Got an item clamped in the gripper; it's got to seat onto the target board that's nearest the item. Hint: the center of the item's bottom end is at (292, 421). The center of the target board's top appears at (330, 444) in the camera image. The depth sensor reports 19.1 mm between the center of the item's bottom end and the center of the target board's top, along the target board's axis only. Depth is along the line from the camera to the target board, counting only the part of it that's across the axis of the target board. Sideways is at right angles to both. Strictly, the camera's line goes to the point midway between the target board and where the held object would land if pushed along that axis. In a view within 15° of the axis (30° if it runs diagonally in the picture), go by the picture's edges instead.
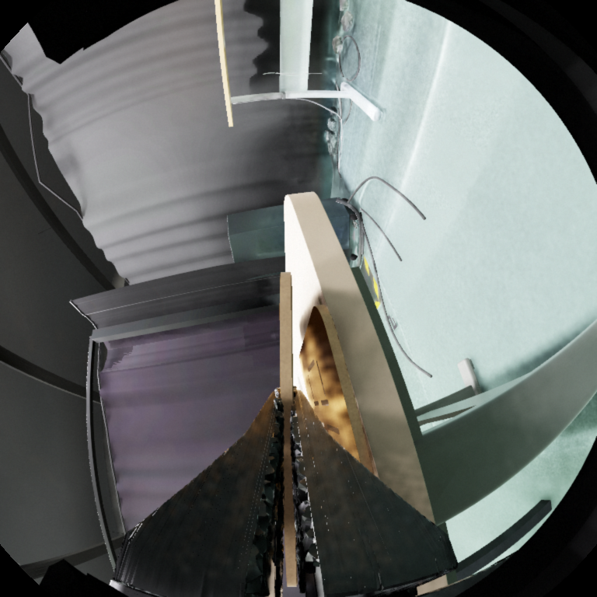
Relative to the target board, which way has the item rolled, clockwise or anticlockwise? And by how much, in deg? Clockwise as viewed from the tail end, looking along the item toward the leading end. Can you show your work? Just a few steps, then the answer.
Across its leading end, its midline runs from (291, 304) to (294, 520)
Matched to the target board, that would run from (291, 309) to (295, 528)
So it's rolled about 9° clockwise
Answer: 9° clockwise

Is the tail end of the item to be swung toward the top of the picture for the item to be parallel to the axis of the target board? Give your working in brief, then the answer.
Leading end at (292, 421)
10 mm back along its center line: (275, 421)
If it were straight, that would be at (275, 425)
The difference has a component of 3.5 px toward the top of the picture
At about 1.67 px/mm, that's 3.5 / 1.67 = 2.1 mm
Its tail end leans asin(2.1 / 10) = 12° that way, so its leading end points toward the bottom of the picture
Answer: No

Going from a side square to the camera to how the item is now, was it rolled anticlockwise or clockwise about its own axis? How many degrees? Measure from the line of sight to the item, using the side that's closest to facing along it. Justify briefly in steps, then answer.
Across its leading end, its midline runs from (291, 304) to (294, 520)
Square to the camera, that would run from (291, 311) to (295, 531)
So it's rolled about 12° clockwise
Answer: 12° clockwise

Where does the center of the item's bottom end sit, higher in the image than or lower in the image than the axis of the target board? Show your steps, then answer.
Leading end at (292, 421), target board at (330, 444)
Gap along the axis ≈ 19.1 mm
Pushed straight on, it lands at (324, 414)
Its miss has a component of 31.0 px toward the top of the picture
Scale that way ≈ 1.6 px/mm
Offset = 31.0 / 1.6 = 19.4 mm
Answer: Higher
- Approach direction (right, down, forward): [0.97, -0.19, 0.14]
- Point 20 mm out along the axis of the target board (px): (298, 452)
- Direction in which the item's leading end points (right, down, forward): [1.00, -0.01, 0.03]
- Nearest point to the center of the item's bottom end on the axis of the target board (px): (299, 452)
